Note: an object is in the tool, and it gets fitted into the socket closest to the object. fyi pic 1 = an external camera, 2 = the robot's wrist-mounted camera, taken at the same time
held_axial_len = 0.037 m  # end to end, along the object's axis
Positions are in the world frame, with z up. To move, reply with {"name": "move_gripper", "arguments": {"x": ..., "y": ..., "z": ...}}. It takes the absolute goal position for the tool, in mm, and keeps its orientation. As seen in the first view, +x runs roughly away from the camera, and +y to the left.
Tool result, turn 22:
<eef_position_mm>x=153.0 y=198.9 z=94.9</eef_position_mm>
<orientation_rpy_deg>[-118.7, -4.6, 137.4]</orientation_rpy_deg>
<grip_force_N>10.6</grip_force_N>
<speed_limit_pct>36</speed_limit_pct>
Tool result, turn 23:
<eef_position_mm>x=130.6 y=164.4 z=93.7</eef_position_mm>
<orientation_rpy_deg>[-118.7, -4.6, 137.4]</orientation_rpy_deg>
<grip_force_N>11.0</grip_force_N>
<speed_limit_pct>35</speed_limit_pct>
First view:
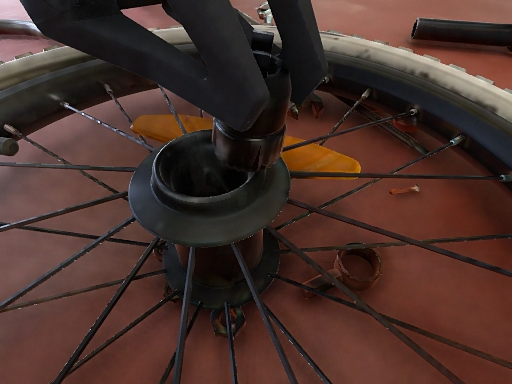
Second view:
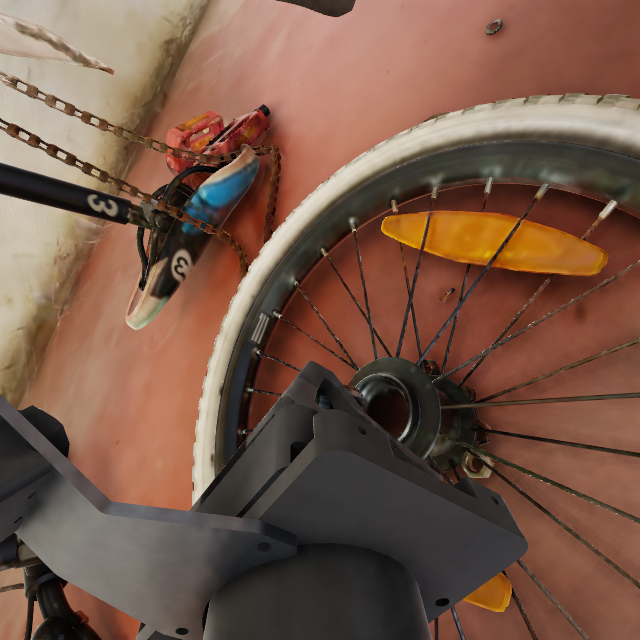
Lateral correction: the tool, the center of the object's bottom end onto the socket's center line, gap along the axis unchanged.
{"name": "move_gripper", "arguments": {"x": 129.2, "y": 177.8, "z": 93.7}}
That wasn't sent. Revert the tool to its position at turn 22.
{"name": "move_gripper", "arguments": {"x": 153.0, "y": 198.9, "z": 94.9}}
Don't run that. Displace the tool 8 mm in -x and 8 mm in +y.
{"name": "move_gripper", "arguments": {"x": 122.6, "y": 172.4, "z": 93.7}}
